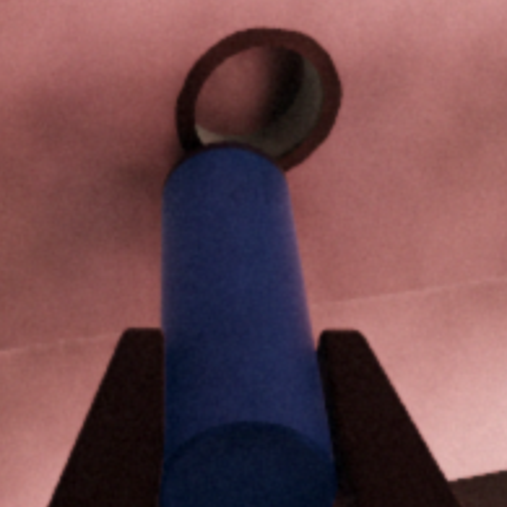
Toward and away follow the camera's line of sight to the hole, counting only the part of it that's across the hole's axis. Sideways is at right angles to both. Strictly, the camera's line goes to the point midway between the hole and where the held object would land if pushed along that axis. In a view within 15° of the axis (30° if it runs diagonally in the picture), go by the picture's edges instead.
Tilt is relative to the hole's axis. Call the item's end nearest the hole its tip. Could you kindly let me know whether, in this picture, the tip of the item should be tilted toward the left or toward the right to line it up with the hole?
The tip should be tilted toward the left.

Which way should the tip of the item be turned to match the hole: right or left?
Left

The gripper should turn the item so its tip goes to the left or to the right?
So the tip goes to the left.

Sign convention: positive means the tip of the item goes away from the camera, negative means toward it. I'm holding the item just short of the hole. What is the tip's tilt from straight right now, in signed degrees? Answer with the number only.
7

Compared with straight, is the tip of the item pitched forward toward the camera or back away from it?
The tip is pitched back away from the camera.

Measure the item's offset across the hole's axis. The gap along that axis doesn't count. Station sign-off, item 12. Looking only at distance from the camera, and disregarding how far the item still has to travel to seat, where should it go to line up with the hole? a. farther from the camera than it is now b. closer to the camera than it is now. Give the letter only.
b

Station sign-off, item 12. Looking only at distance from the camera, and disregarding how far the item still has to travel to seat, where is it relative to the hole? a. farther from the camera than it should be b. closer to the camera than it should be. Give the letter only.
a

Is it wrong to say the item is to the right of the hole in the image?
Yes

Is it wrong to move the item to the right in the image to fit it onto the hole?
No

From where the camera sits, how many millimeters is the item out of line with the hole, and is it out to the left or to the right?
9.2 mm, to the left
